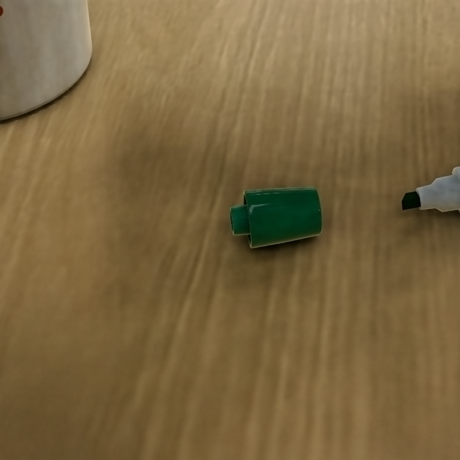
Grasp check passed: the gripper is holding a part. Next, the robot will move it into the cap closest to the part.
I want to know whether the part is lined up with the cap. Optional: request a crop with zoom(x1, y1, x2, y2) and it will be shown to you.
zoom(210, 60, 460, 310)
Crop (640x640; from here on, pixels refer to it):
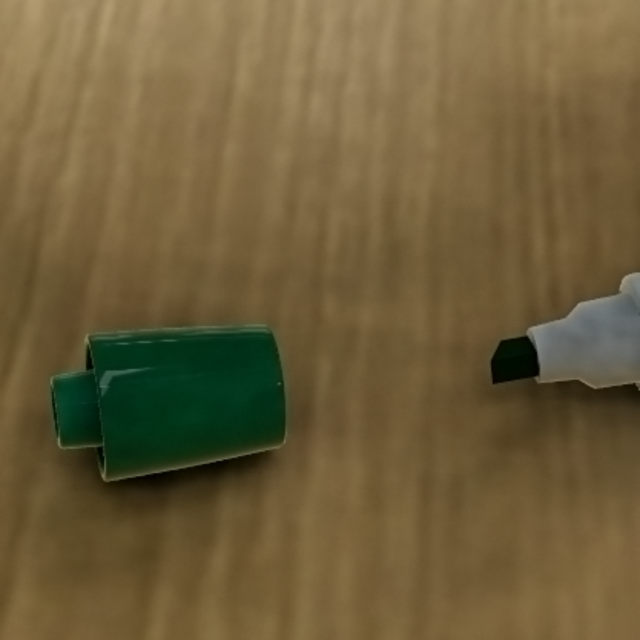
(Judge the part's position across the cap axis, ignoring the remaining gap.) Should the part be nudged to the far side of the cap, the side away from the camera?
No
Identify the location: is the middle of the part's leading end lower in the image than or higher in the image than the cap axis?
lower
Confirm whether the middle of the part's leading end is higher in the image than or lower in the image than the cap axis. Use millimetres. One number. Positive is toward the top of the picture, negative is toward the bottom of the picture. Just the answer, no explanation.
-1
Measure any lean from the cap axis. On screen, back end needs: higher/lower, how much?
Lower, 3°
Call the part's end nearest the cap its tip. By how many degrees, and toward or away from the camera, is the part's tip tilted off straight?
5 degrees, away from the camera.
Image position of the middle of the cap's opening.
[275, 385]
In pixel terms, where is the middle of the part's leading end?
[488, 367]
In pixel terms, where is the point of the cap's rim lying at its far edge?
[267, 386]
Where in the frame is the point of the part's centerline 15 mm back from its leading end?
[604, 346]
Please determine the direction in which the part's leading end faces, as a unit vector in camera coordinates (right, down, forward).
[-0.98, 0.18, 0.03]
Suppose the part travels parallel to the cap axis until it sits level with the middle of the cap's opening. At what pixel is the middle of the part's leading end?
[273, 393]
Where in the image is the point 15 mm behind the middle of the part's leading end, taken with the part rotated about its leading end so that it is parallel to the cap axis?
[603, 353]
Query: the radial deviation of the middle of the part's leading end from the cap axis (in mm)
3 mm
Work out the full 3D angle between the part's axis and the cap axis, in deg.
6°
